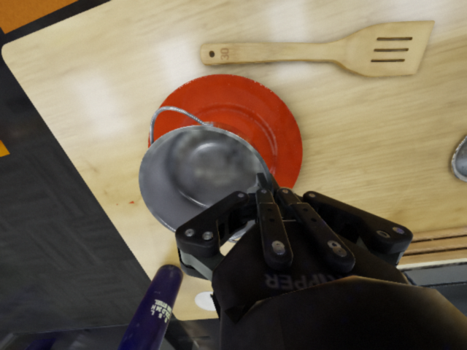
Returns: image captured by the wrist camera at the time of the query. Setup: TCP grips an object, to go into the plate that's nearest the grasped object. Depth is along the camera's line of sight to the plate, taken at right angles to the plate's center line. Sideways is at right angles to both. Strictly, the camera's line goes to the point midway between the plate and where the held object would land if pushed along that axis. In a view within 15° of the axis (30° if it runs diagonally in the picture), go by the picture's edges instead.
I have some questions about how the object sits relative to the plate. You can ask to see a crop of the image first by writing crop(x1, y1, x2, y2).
crop(110, 0, 400, 290)
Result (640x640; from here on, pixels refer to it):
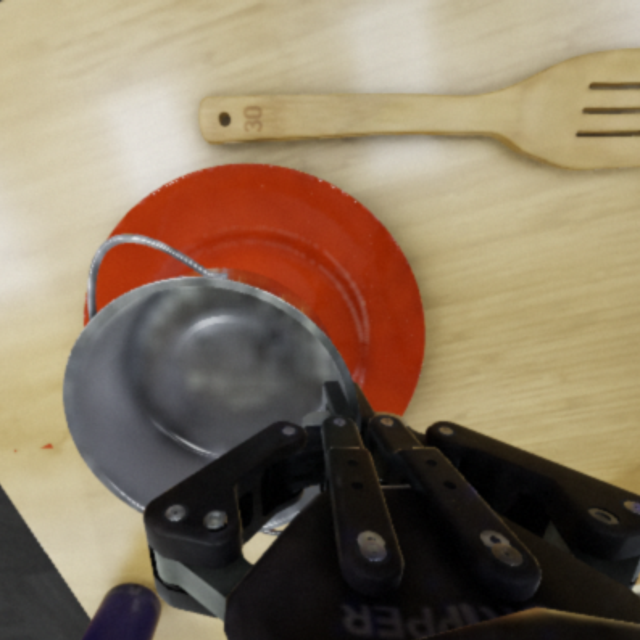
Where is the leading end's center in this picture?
[230, 374]
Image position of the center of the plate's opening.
[251, 358]
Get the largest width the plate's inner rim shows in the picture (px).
333 px
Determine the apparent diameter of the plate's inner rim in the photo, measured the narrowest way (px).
314 px
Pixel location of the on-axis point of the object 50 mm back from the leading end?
[212, 421]
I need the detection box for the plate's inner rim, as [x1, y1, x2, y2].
[90, 170, 419, 487]
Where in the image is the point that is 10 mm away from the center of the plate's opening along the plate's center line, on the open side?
[249, 363]
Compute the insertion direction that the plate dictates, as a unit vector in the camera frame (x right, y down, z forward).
[0.06, -0.41, 0.91]
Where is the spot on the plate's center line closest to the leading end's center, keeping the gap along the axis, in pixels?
[236, 405]
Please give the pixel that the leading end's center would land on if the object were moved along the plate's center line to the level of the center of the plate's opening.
[247, 334]
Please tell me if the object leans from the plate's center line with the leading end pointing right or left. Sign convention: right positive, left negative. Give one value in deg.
-1
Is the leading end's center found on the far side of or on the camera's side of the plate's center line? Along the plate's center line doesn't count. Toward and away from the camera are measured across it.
camera's side
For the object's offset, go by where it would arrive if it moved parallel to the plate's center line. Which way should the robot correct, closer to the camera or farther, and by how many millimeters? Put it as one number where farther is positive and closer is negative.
+16.6 mm
